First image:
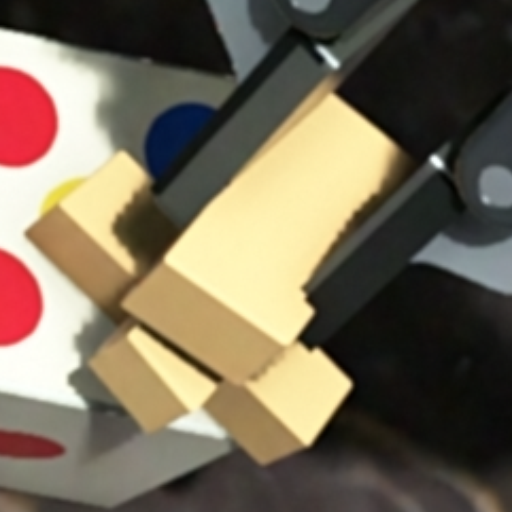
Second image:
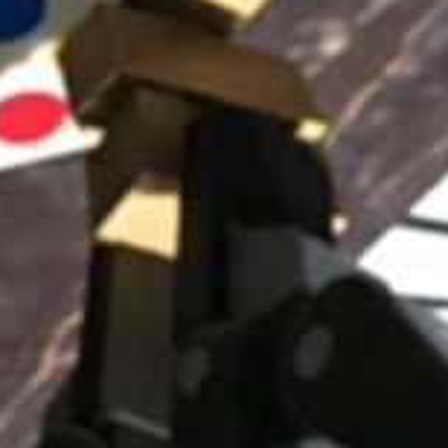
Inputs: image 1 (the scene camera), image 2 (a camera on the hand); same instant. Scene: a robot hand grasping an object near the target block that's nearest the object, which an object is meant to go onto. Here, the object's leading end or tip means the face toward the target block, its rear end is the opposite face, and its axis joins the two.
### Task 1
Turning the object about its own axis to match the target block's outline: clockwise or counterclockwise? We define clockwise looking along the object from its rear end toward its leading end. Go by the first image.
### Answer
clockwise
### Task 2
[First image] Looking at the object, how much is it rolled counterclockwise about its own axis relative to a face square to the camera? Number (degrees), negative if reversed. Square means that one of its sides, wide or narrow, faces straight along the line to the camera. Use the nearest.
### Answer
7
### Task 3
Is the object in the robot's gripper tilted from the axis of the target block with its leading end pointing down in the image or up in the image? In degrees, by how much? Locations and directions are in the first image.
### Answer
down, 7°
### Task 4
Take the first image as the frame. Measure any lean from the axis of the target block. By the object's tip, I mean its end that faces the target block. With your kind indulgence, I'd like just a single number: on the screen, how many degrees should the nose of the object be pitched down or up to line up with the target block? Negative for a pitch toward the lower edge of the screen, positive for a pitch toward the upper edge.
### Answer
+7°
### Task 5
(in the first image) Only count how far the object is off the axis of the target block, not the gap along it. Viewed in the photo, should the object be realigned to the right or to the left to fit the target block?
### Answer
Right
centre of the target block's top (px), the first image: [258, 268]
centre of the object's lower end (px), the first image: [249, 257]
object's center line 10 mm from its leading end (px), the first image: [282, 225]
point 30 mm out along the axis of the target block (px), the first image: [366, 200]
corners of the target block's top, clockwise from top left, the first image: [316, 133], [382, 204], [196, 412], [122, 338]
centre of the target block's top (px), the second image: [206, 126]
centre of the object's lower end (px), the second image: [210, 151]
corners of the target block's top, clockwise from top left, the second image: [116, 67], [329, 126], [281, 175], [68, 127]
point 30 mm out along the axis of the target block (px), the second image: [265, 295]
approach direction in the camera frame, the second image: [-0.31, -0.68, 0.66]
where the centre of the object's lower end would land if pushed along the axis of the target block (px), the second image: [205, 137]
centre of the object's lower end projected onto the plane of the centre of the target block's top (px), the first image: [240, 262]
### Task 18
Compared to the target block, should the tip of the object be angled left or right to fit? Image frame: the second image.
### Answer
Left.
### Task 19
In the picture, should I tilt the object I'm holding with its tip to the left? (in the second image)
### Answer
Yes
